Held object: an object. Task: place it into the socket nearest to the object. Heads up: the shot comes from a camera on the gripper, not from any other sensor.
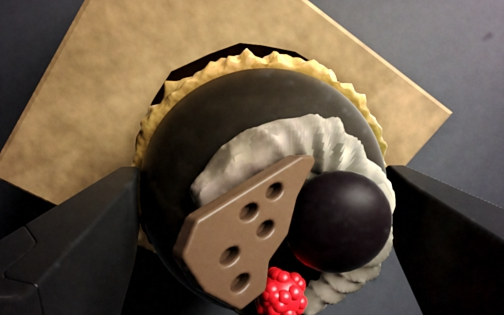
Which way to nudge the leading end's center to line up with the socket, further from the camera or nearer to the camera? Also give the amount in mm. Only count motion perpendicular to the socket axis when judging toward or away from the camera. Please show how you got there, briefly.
Leading end at (257, 174), socket at (249, 153)
Gap along the axis ≈ 21.6 mm
Pushed straight in, it lands at (248, 140)
Its miss has a component of 12.3 px nearer to the camera
Scale that way ≈ 3.01 px/mm
Offset = 12.3 / 3.01 = 4.1 mm
=> 4.1 mm further
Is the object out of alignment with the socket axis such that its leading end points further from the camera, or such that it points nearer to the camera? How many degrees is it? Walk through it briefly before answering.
If it were straight, the object would be seen about 29° from end-on
It's seen about 24° from end-on
Its back end leans 29 - 24 = 5° nearer to the camera, so its leading end points further from the camera
=> 5° further
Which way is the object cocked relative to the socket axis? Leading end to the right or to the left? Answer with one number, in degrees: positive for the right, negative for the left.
0
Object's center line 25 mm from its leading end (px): (270, 222)
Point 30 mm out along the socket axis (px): (263, 205)
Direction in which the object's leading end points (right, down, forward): [-0.09, -0.37, 0.93]
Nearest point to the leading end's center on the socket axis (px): (258, 188)
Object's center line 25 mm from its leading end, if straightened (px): (272, 229)
